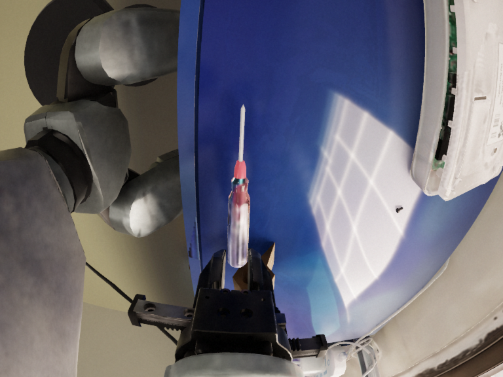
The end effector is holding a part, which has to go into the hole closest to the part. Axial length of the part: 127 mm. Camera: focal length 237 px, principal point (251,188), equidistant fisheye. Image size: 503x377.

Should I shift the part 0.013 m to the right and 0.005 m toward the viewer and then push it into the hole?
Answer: Not yet. Tilt the part's rear end 5.4° to the left and 11.5° toward the viewer, pivoting on its leading end. Then make that move, and push it straight in.
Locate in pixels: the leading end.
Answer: (237,263)
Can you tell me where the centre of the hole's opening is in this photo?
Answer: (253,275)
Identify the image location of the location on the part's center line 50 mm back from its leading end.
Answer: (238,212)
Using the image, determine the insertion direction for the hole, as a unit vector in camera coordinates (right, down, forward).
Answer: [0.03, 0.82, 0.57]
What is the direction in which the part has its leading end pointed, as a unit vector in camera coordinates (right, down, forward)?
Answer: [-0.05, 0.92, 0.39]
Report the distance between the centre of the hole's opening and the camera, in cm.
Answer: 21.1 cm
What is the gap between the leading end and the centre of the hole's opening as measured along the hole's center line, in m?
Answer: 0.013 m
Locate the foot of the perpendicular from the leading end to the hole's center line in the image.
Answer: (253,266)
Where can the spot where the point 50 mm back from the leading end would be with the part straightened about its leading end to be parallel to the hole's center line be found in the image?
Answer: (232,220)
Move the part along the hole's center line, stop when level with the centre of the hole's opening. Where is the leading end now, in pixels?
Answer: (238,272)
